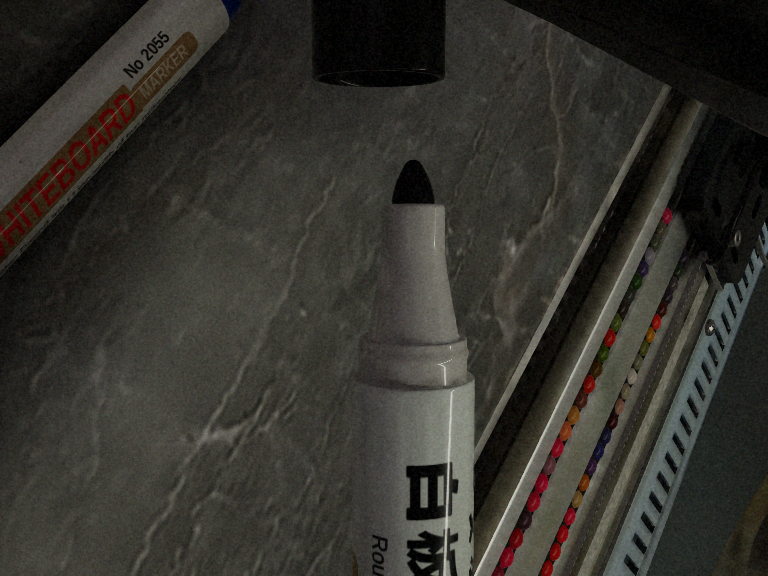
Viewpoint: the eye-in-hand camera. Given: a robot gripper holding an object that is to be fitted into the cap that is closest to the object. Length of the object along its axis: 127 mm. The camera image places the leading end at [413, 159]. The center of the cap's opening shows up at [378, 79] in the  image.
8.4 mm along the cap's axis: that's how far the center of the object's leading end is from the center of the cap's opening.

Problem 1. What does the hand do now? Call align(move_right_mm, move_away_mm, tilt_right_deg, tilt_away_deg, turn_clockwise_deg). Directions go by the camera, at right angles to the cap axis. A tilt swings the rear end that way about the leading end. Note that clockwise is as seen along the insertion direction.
align(-3.7, 0.0, 0, 4, 0)
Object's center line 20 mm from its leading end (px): [412, 342]
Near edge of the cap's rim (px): [376, 71]
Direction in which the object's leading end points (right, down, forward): [0.00, -1.00, -0.10]
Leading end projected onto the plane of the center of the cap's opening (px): [413, 79]
